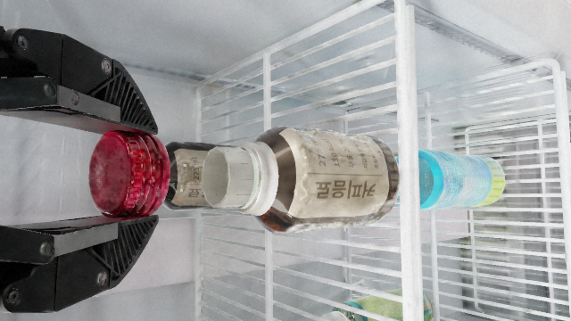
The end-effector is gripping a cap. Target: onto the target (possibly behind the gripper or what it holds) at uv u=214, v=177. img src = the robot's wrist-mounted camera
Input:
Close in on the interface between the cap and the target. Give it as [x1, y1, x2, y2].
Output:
[20, 30, 260, 270]
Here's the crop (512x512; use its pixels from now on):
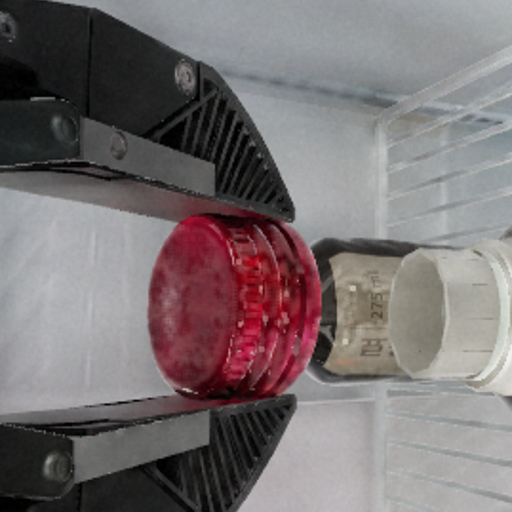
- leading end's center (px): (272, 308)
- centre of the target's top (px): (416, 313)
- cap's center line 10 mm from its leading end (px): (229, 307)
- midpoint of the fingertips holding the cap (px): (241, 307)
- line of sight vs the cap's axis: 57 degrees
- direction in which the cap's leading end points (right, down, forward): [0.61, 0.05, 0.79]
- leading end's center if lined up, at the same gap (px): (257, 310)
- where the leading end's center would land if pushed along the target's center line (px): (435, 311)
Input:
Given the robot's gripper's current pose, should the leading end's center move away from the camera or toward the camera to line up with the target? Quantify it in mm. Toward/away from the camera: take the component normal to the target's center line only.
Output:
9.8 mm away
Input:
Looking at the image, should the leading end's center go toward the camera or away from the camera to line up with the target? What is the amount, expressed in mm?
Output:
9.8 mm away
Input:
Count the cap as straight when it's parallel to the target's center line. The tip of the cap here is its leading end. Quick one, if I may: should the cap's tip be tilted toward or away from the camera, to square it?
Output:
Toward
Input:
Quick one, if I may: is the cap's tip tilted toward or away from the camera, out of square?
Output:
Away
